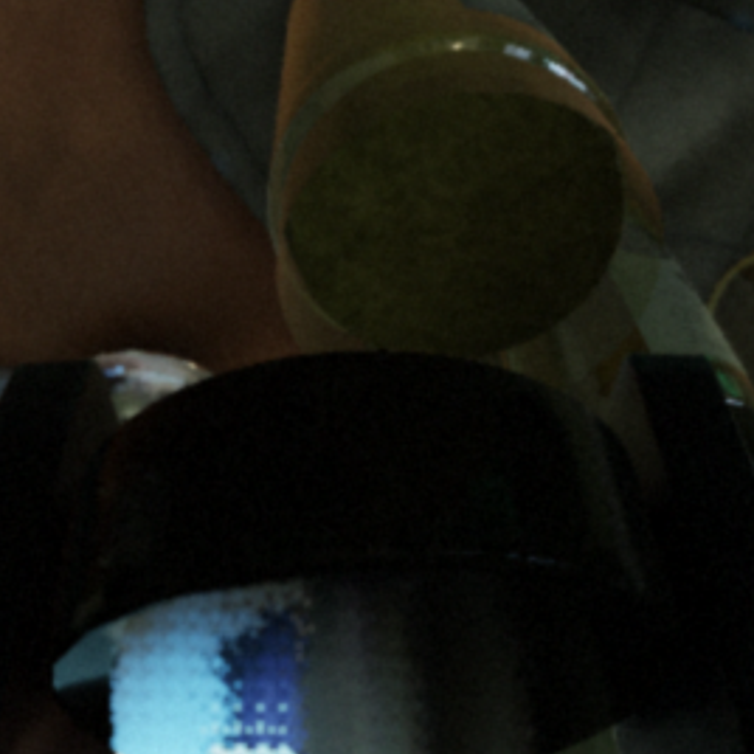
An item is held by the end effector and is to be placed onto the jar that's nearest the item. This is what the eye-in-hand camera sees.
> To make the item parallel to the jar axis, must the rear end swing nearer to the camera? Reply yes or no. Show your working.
Leading end at [358, 553]
10 mm back along its center line: [365, 672]
If it were straight, that would be at [366, 668]
The difference has a component of 4.4 px further from the camera
At about 6.49 px/mm, that's 4.4 / 6.49 = 0.7 mm
Its rear end leans asin(0.7 / 10) = 4° that way, so its leading end points nearer to the camera
Answer: yes

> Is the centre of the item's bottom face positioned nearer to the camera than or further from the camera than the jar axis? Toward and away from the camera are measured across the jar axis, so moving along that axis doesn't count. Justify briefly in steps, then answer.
Leading end at [358, 553], jar at [462, 232]
Gap along the axis ≈ 37.4 mm
Pushed straight on, it lands at [341, 276]
Its miss has a component of 24.1 px further from the camera
Scale that way ≈ 7.51 px/mm
Offset = 24.1 / 7.51 = 3.2 mm
Answer: further
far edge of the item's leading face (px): [397, 660]
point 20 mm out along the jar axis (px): [496, 347]
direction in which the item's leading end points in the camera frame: [-0.10, -0.76, 0.64]
